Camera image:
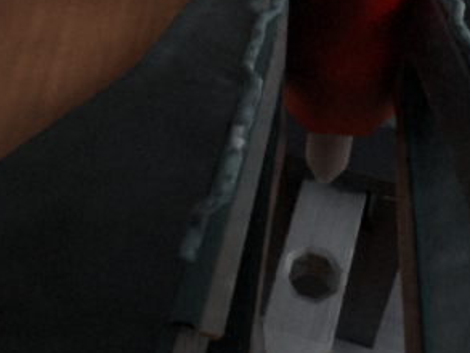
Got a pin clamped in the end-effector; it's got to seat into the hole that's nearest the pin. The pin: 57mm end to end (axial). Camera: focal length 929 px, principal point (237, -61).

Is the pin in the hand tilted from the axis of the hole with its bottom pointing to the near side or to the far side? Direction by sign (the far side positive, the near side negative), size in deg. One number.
3
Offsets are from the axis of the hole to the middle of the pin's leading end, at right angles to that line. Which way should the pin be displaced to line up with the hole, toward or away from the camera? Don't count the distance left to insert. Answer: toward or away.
toward
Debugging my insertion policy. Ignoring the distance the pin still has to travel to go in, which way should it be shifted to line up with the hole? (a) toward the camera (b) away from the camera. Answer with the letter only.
a
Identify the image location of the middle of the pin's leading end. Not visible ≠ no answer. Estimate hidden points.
(324, 175)
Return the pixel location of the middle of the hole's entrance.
(312, 272)
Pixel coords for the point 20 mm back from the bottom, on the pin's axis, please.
(334, 107)
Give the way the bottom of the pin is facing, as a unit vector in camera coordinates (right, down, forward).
[0.01, 0.61, 0.79]
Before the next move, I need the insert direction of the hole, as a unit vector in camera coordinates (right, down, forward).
[0.01, 0.65, 0.76]
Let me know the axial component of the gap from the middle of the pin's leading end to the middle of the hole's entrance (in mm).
28.3
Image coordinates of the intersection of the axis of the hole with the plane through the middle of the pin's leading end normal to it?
(323, 194)
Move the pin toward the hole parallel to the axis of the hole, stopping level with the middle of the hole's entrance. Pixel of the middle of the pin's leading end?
(312, 255)
